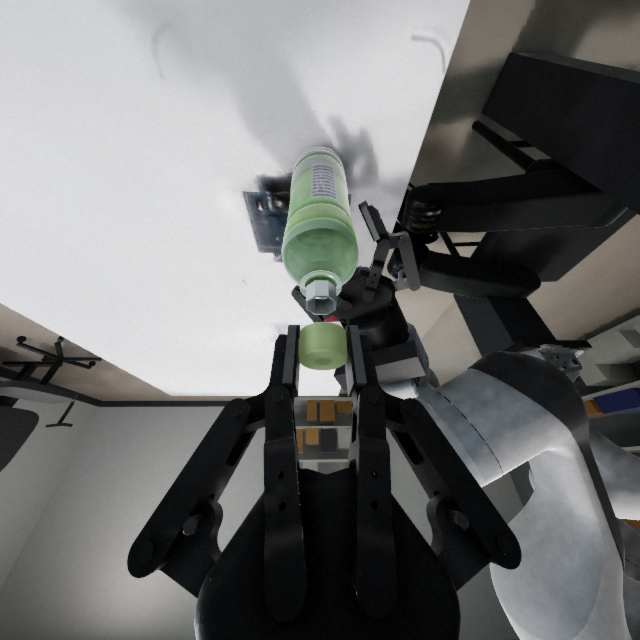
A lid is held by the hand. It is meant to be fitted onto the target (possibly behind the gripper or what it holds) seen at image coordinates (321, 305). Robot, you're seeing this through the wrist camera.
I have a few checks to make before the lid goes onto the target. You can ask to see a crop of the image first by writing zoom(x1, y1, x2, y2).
zoom(260, 260, 370, 370)
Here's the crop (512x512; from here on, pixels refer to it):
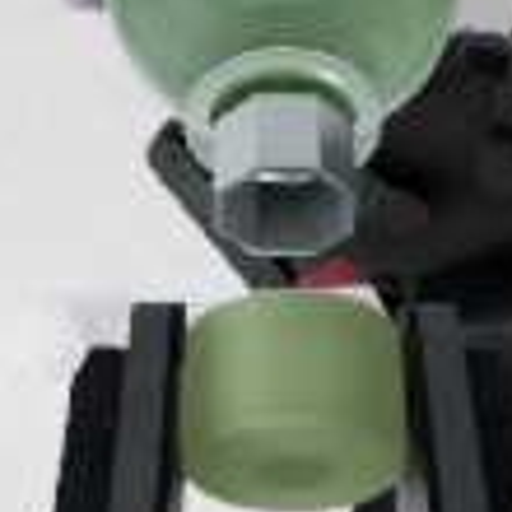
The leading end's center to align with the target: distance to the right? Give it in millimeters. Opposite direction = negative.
-1
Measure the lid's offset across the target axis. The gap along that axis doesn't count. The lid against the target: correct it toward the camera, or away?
away
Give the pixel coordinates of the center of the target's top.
(284,213)
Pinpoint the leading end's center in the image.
(292,349)
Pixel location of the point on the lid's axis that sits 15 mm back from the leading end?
(293,451)
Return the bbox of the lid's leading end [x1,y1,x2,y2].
[183, 288, 400, 399]
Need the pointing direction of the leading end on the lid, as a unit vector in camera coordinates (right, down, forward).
[0.00, -0.82, 0.57]
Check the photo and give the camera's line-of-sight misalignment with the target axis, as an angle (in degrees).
51 degrees
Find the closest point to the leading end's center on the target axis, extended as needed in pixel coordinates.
(287,373)
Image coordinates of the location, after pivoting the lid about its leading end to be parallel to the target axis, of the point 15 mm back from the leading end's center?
(294,451)
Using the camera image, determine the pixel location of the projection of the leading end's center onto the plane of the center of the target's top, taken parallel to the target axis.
(289,185)
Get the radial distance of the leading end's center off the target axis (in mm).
7 mm
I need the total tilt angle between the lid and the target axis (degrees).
0 degrees
